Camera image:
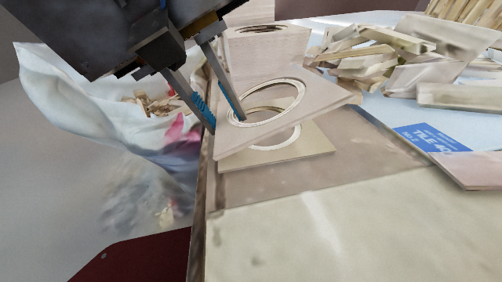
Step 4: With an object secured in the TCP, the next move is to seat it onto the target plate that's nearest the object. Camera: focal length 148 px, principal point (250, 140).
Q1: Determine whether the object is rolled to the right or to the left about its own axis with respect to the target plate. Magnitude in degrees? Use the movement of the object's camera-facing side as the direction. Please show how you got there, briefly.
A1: Across its bottom, its midline runs from (217, 125) to (316, 78)
Matched to the target plate, that would run from (217, 125) to (316, 78)
So it's rolled about 0°
Answer: 0°
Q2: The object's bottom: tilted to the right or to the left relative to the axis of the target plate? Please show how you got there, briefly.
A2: Bottom at (264, 103)
10 mm back along its center line: (261, 95)
If it were straight, that would be at (264, 95)
The difference has a component of 3.0 px to the left
At about 0.9 px/mm, that's 3.0 / 0.9 = 3.3 mm
Its tail end leans asin(3.3 / 10) = 19° that way, so its bottom points to the right
Answer: right
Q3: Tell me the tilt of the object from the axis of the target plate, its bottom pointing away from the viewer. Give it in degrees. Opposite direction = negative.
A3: -1
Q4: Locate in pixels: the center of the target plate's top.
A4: (264, 124)
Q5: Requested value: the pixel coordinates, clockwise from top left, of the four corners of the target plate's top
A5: (217, 107), (293, 96), (337, 150), (217, 171)
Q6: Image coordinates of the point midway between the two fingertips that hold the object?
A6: (228, 122)
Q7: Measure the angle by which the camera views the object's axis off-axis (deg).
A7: 63°
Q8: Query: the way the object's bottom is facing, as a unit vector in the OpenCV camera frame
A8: [0.40, 0.69, 0.60]
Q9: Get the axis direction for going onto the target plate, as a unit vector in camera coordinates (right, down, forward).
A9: [0.07, 0.72, 0.69]
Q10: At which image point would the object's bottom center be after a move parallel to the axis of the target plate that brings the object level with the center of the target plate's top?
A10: (264, 124)
